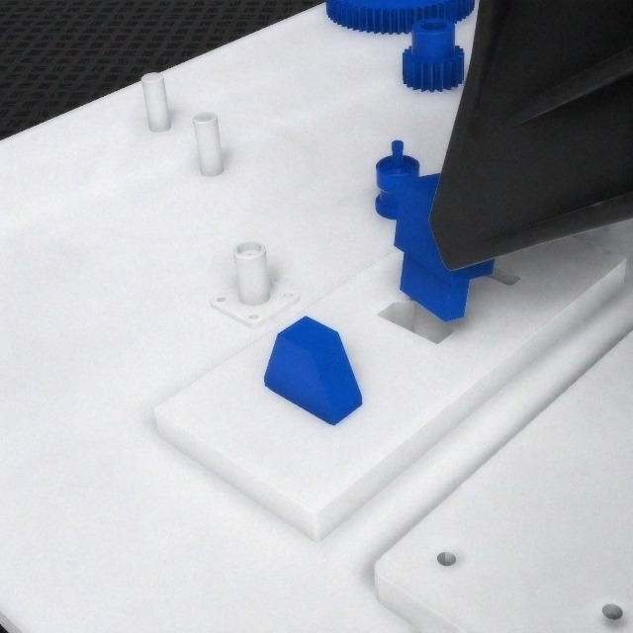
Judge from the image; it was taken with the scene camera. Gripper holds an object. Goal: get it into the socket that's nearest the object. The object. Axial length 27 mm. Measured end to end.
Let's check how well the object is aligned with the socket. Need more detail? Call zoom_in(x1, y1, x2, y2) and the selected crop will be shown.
zoom_in(360, 230, 570, 440)
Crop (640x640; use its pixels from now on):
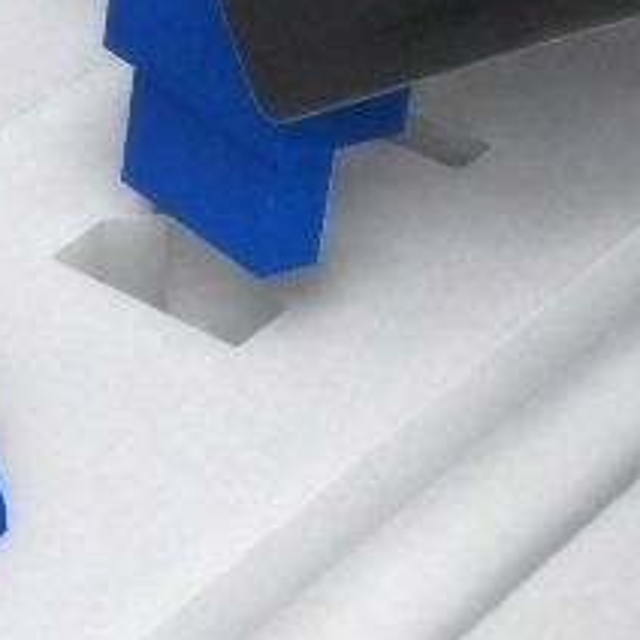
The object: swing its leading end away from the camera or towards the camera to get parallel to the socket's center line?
away
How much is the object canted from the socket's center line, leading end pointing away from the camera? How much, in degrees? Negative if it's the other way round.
-7
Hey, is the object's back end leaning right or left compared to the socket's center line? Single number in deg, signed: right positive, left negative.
7
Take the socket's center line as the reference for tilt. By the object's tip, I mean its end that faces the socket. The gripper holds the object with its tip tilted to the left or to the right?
The tip is tilted to the left.
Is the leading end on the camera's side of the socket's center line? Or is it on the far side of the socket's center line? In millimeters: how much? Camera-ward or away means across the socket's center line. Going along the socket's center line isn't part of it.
6 mm to the camera's side
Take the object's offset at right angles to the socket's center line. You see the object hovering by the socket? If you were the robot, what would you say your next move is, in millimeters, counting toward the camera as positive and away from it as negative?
-6 mm
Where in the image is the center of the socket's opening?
x=182, y=269
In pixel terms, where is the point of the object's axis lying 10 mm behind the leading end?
x=248, y=97
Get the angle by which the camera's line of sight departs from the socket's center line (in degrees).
54
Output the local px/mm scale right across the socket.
12.9
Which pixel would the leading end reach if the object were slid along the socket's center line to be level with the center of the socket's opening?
x=231, y=316
